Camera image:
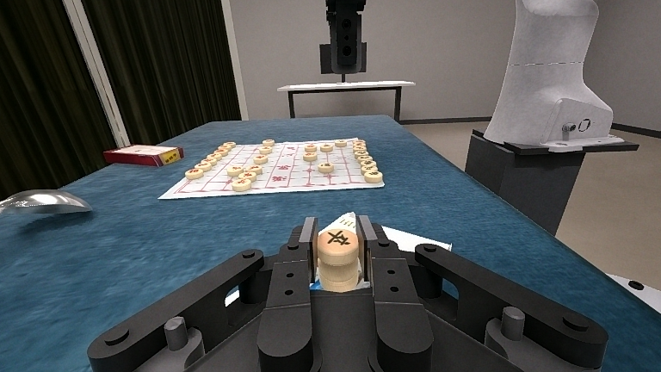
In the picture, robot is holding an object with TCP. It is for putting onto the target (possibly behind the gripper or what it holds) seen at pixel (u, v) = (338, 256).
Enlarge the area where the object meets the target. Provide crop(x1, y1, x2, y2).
crop(290, 190, 390, 290)
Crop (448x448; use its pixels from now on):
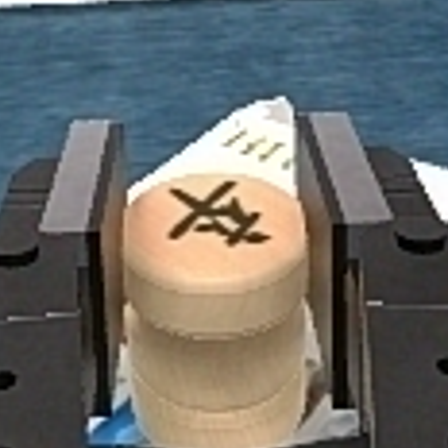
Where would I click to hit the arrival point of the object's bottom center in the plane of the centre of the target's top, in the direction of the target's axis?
(216, 326)
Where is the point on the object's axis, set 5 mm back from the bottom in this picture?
(214, 249)
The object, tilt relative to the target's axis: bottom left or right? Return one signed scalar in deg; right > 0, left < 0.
0
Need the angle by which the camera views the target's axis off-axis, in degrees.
51°
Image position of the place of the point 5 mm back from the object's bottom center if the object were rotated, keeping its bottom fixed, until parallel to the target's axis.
(214, 249)
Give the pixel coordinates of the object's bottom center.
(215, 280)
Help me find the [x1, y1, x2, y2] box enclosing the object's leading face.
[120, 223, 311, 345]
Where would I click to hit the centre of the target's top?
(215, 297)
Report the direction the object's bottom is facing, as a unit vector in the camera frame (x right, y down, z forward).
[0.04, 0.92, 0.40]
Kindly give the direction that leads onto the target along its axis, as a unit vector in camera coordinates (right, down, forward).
[0.04, 0.91, 0.40]
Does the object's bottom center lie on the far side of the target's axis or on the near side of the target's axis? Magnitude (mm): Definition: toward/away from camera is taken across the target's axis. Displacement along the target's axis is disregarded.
near side, 6.0 mm
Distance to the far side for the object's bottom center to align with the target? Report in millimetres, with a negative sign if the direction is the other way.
6.0
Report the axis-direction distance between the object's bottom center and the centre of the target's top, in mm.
7.7 mm
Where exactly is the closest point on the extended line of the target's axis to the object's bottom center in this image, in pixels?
(213, 252)
